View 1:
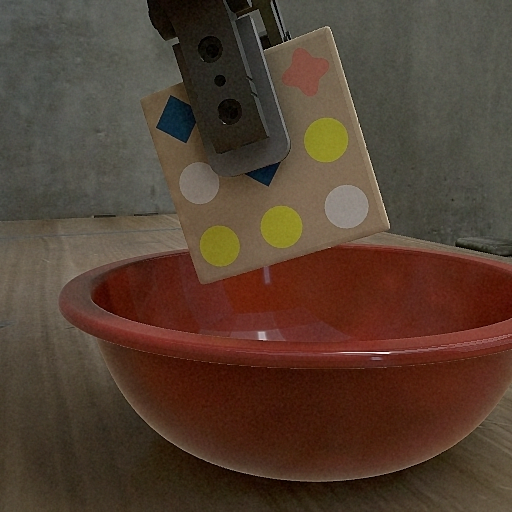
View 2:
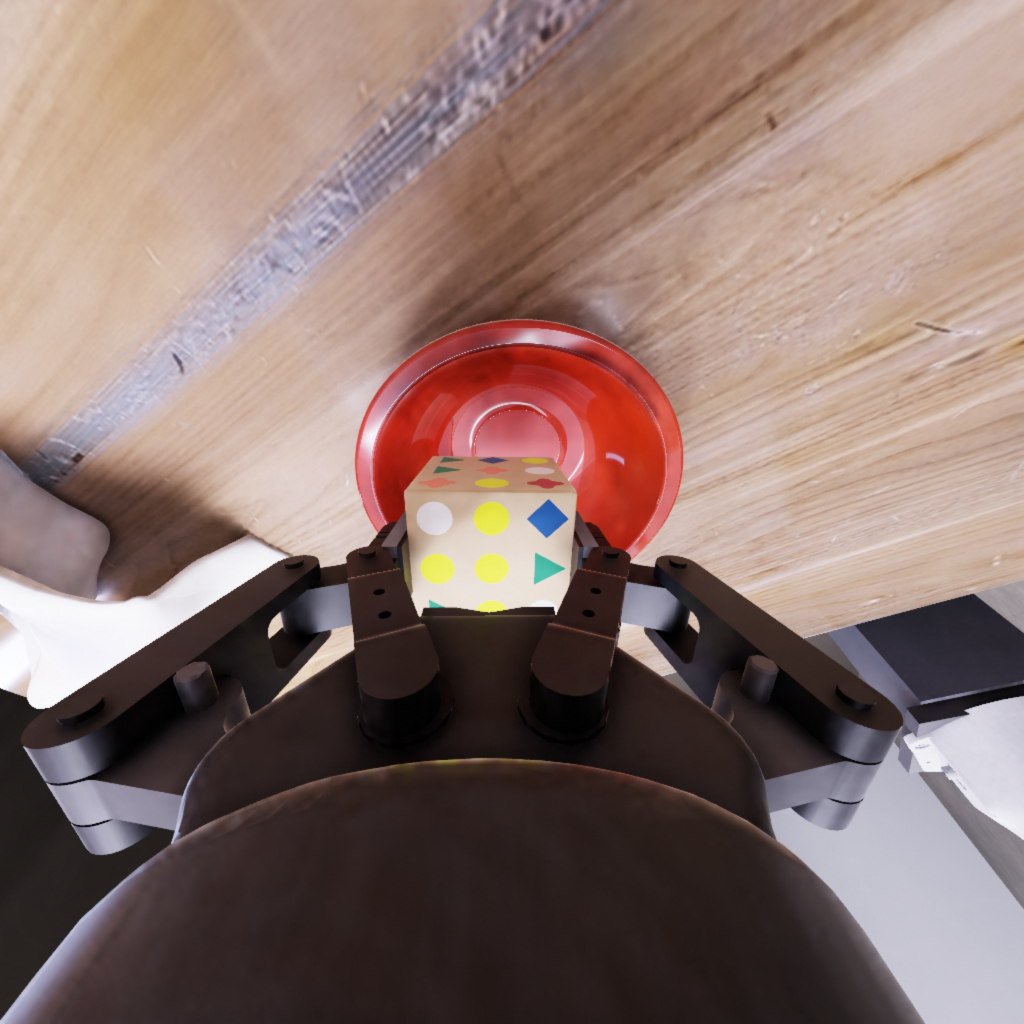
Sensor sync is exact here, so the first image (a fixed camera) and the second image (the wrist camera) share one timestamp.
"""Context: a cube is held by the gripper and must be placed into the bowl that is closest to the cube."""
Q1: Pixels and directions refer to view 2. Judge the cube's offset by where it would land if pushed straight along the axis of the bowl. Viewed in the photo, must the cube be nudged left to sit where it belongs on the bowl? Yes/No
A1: No
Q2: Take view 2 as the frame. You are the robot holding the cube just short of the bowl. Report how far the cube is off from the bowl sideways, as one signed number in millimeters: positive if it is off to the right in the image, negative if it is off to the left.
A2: -13.1 mm
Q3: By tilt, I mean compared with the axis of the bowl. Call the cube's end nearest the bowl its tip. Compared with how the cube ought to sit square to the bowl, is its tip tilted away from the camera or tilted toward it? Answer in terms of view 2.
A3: Away from the camera
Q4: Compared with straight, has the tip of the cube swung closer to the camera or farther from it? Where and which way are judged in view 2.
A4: farther
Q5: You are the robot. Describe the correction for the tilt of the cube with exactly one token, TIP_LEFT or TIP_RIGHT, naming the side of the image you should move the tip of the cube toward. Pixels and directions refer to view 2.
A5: TIP_RIGHT
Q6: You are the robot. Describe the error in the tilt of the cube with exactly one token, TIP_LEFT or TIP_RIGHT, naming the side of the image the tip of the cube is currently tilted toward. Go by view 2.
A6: TIP_LEFT
